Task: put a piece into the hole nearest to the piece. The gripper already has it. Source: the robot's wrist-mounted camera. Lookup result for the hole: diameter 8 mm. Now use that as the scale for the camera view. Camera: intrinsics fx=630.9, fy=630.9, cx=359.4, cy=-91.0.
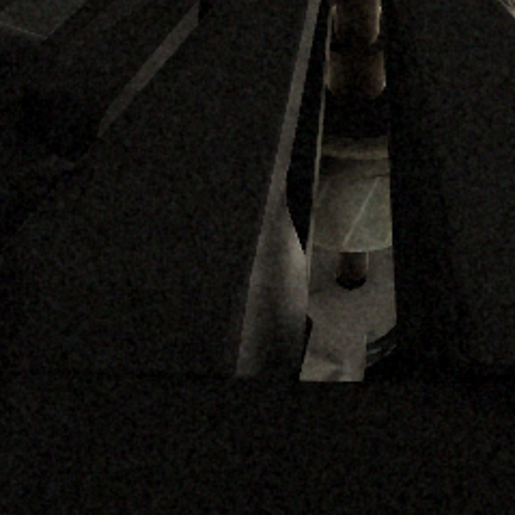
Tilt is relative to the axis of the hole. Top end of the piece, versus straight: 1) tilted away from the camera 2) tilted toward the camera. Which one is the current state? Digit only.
2
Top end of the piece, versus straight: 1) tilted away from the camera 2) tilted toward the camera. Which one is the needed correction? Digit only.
1
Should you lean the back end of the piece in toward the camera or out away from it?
away
